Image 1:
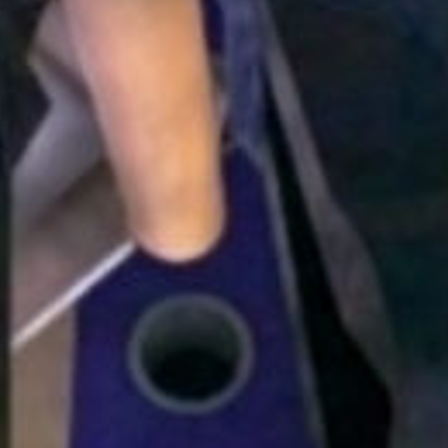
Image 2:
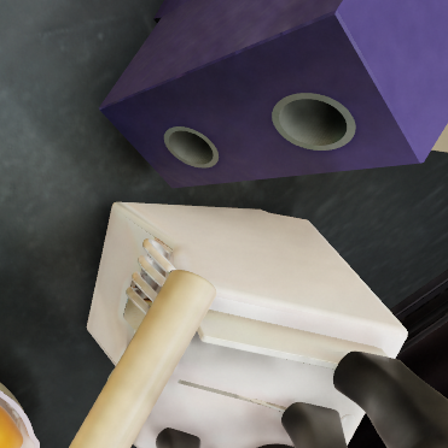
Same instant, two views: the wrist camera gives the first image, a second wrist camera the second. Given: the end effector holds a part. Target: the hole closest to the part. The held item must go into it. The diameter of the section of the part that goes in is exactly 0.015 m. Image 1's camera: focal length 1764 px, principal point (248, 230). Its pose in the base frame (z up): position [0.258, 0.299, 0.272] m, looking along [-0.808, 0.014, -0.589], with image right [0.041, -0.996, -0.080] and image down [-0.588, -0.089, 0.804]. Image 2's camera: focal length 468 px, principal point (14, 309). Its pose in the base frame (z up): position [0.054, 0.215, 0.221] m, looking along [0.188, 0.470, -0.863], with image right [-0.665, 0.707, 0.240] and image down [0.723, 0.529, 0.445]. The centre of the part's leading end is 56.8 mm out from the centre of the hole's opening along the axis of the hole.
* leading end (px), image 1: (178, 217)
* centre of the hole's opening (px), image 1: (190, 352)
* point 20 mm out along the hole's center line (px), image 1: (189, 323)
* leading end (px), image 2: (194, 280)
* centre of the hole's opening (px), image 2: (311, 123)
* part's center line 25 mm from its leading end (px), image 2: (154, 353)
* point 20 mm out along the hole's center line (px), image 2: (276, 177)
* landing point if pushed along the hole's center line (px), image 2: (291, 130)
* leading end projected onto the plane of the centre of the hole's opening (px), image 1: (185, 316)
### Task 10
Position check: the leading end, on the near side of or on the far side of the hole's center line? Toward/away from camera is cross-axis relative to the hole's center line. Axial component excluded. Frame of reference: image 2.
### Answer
far side
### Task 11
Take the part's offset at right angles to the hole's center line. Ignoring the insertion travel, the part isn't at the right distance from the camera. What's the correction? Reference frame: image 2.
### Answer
Bring it closer to the camera.
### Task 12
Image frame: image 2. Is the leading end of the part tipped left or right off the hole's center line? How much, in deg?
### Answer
3° left
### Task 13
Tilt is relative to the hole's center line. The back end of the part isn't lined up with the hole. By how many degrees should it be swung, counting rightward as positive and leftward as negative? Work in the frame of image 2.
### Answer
-3°
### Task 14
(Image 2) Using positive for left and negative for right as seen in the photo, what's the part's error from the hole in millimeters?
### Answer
+3.6 mm
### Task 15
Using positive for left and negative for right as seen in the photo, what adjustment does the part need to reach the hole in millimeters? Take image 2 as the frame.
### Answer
-3.6 mm
